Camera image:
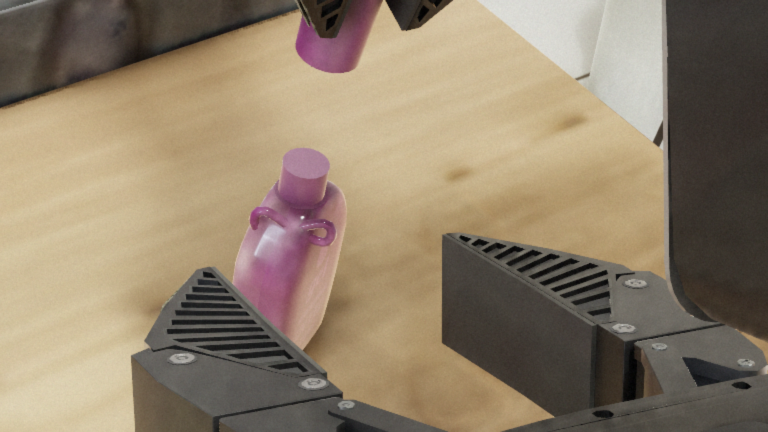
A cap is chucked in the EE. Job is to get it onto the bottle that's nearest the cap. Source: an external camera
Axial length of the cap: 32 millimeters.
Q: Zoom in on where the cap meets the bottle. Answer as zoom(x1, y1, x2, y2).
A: zoom(200, 10, 430, 240)
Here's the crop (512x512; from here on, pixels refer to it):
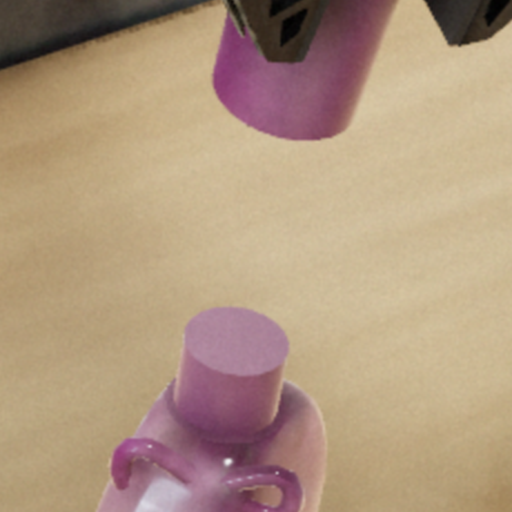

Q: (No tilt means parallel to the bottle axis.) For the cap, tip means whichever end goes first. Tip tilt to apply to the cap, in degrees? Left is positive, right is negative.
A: -6°

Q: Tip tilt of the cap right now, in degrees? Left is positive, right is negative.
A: +6°

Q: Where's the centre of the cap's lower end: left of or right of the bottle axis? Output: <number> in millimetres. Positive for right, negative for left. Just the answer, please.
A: 0

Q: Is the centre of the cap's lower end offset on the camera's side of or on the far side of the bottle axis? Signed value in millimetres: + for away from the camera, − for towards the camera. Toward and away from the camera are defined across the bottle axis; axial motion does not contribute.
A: 2

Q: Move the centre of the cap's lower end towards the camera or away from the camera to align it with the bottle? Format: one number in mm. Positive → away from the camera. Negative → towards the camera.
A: -2
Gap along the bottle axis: 31 mm
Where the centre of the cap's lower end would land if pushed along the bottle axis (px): (241, 332)
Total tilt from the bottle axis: 6°
